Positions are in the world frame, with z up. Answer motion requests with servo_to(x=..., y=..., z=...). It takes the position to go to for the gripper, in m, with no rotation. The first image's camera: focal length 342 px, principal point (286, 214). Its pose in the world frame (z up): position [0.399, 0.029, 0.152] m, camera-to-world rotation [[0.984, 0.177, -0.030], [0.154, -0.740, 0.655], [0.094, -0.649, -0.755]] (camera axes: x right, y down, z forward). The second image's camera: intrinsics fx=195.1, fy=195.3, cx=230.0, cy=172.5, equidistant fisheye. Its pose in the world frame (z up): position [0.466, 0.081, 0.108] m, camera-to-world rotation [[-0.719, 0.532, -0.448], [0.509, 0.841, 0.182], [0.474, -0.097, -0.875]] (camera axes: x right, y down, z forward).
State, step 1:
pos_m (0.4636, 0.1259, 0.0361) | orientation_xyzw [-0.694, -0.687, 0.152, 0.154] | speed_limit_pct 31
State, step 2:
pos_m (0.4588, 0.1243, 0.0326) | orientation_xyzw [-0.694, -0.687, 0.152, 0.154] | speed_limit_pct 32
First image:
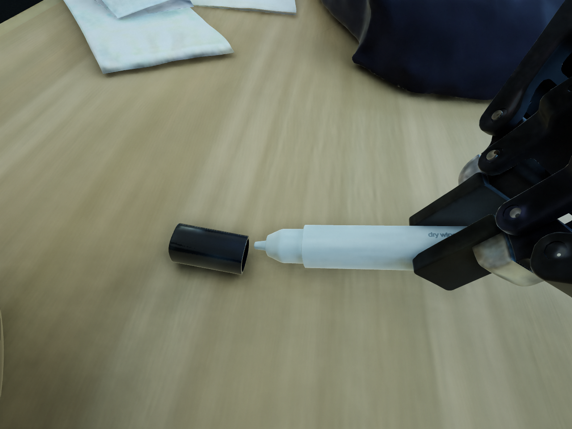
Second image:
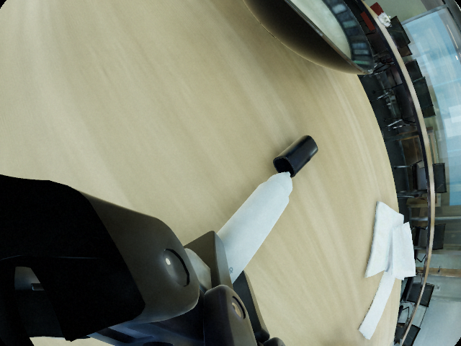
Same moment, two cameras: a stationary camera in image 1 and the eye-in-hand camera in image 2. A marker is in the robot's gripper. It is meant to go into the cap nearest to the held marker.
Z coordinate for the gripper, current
0.0326 m

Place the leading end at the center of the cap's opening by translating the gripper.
servo_to(x=0.4552, y=0.1214, z=0.0271)
